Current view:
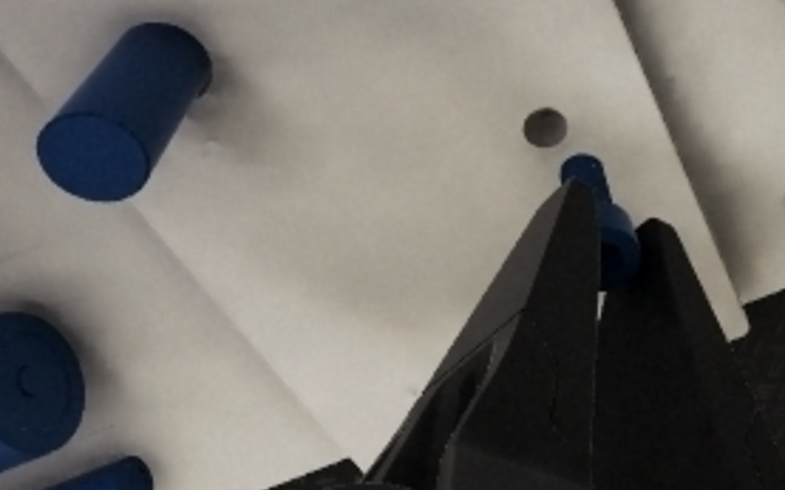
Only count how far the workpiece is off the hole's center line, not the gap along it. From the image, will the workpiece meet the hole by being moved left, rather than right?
Yes
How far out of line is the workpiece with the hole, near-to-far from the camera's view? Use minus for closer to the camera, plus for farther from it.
-2 mm
